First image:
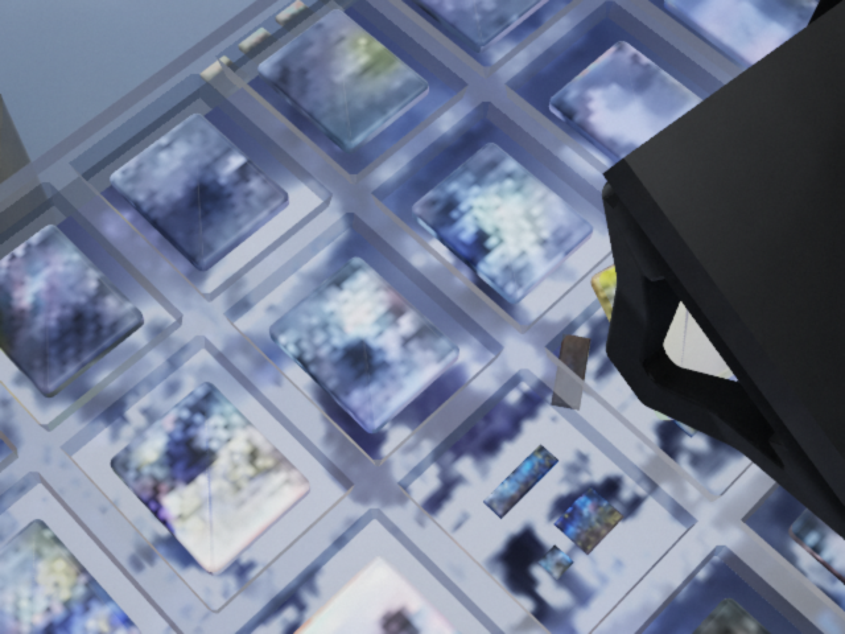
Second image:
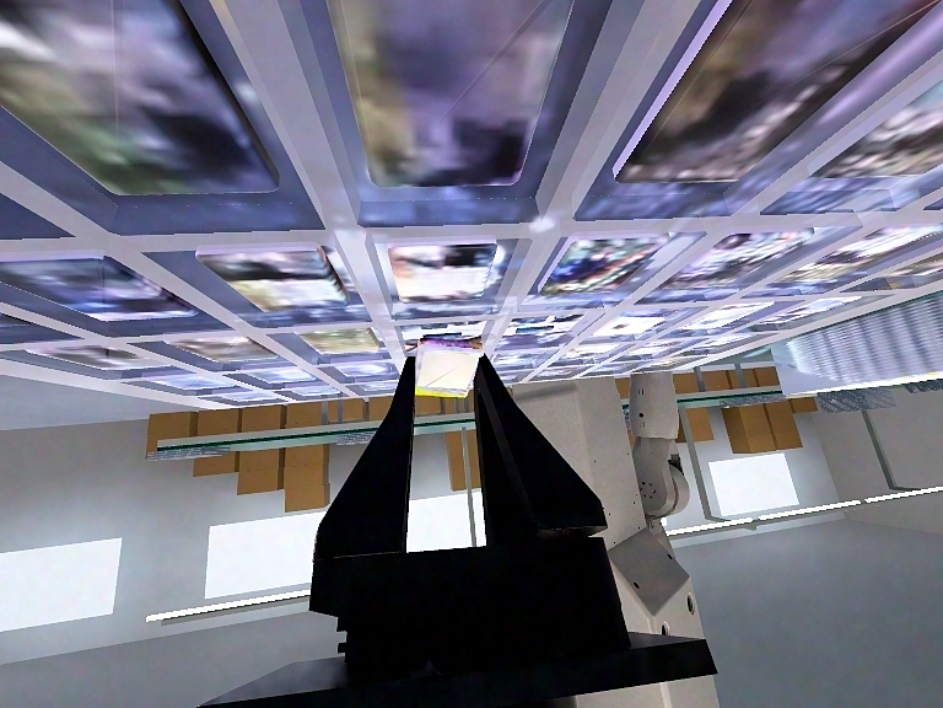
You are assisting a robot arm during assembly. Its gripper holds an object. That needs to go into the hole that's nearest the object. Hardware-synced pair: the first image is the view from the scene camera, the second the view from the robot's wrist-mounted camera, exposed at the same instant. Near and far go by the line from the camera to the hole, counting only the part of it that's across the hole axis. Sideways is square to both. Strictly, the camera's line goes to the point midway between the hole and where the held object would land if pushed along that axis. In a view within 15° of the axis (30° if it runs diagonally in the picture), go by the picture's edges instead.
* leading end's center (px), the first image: (671,322)
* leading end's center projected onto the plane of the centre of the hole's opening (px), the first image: (663,340)

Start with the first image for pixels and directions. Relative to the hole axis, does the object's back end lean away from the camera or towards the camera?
towards

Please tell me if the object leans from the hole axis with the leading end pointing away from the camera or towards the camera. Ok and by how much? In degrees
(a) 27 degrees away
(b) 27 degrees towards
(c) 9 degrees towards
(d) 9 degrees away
d
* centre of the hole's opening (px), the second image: (444,341)

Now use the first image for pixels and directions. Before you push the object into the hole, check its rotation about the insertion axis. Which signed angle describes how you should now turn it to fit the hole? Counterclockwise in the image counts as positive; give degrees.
+12°

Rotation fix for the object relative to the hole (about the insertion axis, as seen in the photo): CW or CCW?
CCW
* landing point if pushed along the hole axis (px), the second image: (443,345)
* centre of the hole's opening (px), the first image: (687,363)
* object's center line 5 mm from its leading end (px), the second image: (445,374)

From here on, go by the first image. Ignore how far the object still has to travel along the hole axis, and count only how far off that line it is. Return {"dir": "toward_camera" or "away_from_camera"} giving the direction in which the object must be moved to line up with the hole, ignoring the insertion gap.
{"dir": "toward_camera"}

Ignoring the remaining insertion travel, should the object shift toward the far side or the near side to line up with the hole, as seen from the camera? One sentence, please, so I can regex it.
It should shift toward the near side.
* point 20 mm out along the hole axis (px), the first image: (707,319)
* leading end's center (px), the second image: (444,365)
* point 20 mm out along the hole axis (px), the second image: (448,388)
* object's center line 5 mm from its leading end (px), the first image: (685,319)
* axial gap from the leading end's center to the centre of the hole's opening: 8.6 mm

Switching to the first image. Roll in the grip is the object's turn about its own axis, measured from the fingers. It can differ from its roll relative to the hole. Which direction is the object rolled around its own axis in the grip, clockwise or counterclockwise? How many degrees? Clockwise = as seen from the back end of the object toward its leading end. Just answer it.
7 degrees clockwise

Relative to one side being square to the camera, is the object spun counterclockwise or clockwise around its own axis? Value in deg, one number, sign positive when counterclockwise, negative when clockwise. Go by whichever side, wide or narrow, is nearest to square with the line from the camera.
+17

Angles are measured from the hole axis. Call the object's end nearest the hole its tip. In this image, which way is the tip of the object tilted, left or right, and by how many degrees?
Left, 27 degrees
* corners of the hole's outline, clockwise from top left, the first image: (544,346), (659,239), (831,381), (718,500)

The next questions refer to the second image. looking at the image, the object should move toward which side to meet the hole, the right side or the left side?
the right side

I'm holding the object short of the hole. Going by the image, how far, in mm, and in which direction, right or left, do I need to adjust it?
0.8 mm, right

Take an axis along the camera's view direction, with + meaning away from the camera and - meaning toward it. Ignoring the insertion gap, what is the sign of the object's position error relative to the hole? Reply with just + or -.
+
